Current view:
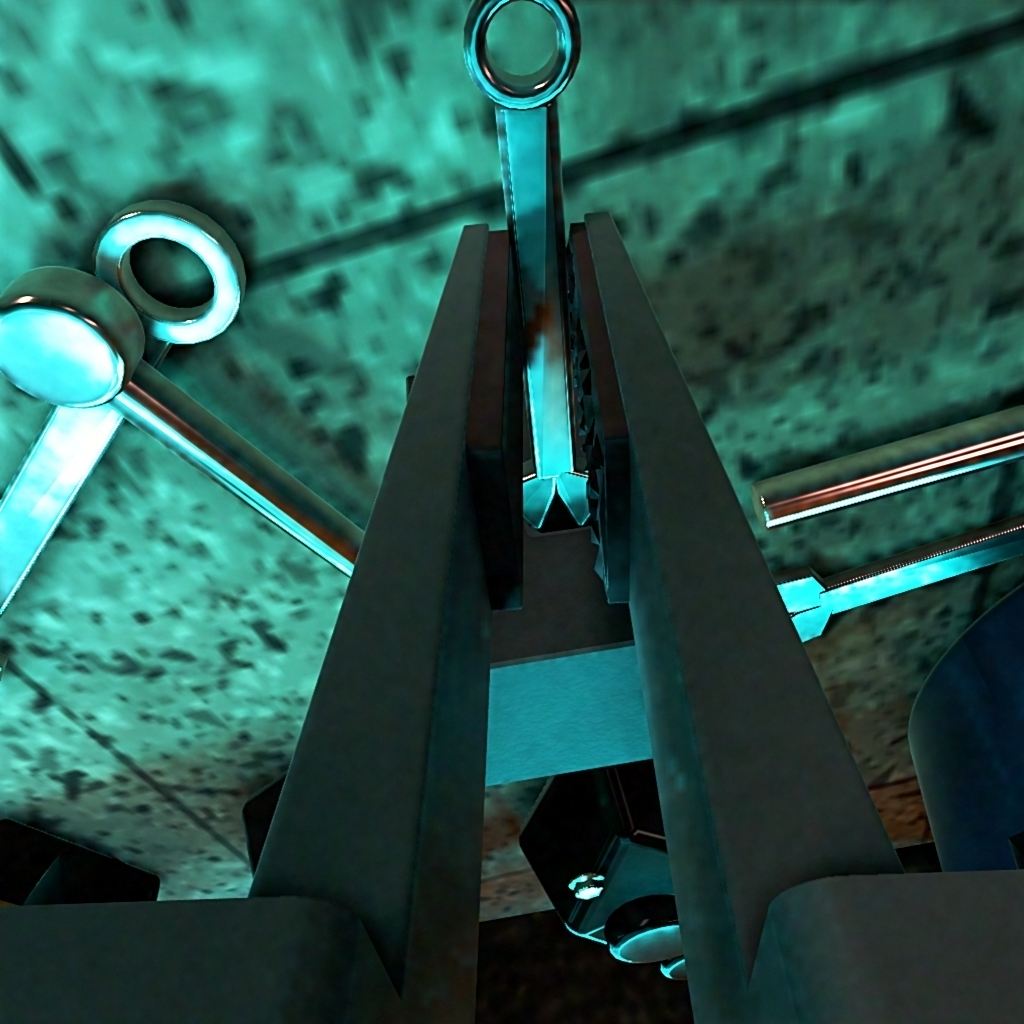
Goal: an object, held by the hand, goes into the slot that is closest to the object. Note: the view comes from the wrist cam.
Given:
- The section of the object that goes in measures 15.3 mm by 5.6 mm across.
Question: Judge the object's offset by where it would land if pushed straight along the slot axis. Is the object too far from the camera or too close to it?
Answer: Too close to the camera, by 2 mm.
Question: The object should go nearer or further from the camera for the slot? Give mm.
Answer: Further, 2 mm.
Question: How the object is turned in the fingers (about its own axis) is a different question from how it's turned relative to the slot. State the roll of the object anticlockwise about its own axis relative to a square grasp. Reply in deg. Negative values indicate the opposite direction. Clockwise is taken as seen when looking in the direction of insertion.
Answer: 0
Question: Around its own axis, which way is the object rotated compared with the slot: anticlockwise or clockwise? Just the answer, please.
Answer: Clockwise
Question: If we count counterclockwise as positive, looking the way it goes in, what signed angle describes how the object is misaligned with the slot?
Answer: -7°
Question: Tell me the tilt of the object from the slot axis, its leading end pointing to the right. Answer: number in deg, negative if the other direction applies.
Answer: 0
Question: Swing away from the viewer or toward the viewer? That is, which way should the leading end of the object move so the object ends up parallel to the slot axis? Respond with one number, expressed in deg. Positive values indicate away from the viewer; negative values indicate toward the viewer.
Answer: -1
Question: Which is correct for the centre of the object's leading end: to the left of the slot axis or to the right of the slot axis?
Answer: Left
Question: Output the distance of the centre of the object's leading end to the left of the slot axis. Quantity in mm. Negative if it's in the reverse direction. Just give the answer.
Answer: +4
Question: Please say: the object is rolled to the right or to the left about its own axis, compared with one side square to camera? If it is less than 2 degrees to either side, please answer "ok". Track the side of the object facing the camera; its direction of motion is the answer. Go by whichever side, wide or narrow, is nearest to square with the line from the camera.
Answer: ok
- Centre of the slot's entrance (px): (579, 515)
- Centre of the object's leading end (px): (558, 520)
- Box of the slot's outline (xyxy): [533, 498, 626, 532]
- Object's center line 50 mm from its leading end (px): (536, 245)
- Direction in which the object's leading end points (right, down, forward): [0.10, 0.74, 0.67]
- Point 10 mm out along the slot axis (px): (576, 471)
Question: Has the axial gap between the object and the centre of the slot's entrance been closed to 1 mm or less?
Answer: Yes
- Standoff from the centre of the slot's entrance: 1 mm
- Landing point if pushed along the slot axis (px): (558, 522)
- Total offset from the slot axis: 4 mm
